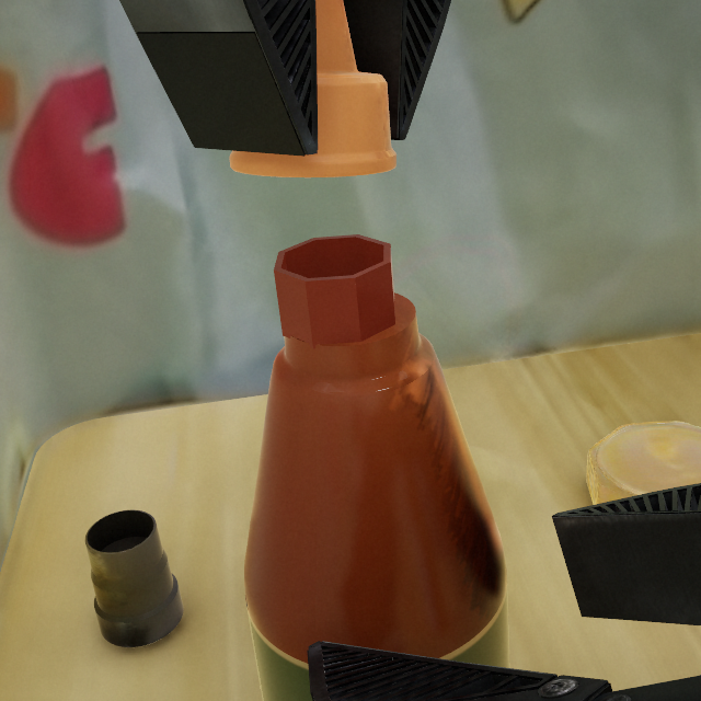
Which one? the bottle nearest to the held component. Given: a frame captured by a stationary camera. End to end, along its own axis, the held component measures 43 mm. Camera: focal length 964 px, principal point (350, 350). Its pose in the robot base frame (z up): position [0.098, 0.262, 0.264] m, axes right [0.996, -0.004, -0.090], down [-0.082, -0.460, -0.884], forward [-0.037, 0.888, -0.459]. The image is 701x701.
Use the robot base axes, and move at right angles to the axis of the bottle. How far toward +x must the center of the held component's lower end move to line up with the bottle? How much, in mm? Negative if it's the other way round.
2

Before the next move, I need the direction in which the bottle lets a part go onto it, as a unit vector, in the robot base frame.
[0.00, 0.00, -1.00]

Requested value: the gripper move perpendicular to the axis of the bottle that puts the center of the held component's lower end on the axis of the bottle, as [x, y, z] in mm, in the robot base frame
[2.0, -1.3, 0.0]

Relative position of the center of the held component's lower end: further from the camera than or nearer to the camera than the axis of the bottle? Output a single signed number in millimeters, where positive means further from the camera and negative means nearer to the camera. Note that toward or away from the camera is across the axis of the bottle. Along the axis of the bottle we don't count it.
1

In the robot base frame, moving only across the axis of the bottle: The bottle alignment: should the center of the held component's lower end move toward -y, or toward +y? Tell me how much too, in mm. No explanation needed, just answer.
1 mm -y

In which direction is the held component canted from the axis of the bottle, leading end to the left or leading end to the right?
left

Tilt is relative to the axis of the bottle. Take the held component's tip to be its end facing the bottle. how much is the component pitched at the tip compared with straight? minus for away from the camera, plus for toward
+10°

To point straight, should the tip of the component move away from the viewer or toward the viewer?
away

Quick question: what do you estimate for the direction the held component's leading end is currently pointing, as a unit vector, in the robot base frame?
[-0.09, -0.18, -0.98]
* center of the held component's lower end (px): (313, 167)
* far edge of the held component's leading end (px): (311, 159)
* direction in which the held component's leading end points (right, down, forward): [0.00, 0.96, 0.29]
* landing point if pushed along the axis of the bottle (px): (323, 255)
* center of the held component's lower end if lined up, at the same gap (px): (323, 168)
